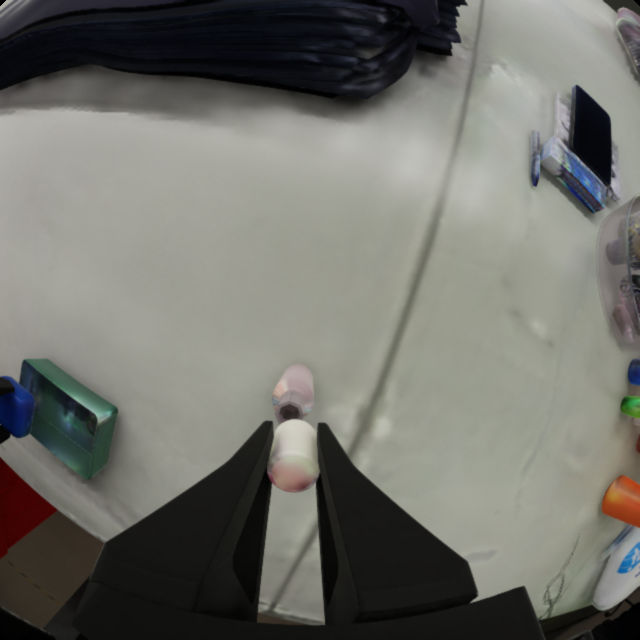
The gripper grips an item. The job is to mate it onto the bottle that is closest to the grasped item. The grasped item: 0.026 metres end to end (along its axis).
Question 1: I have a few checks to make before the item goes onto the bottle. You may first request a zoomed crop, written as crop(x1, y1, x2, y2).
crop(250, 370, 360, 480)
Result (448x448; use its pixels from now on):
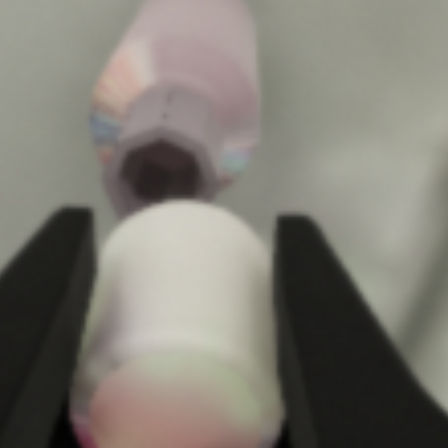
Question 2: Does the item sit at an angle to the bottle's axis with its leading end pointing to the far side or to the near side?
near side
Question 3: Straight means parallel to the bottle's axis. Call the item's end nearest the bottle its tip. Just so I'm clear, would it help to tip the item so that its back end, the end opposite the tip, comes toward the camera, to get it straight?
Yes
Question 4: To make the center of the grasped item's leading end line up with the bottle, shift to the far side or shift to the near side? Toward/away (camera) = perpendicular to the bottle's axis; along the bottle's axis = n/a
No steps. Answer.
near side
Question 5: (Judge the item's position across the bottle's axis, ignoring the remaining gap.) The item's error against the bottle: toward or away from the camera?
Away
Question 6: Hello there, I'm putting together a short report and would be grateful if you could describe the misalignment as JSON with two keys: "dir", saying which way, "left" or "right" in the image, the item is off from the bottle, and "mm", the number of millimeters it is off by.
{"dir": "right", "mm": 4.0}
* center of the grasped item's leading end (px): (185, 273)
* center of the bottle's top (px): (160, 183)
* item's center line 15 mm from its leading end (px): (180, 353)
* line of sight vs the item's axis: 28 degrees
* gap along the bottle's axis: 0.0157 m
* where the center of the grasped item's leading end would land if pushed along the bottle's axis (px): (191, 224)
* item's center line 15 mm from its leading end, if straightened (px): (178, 333)
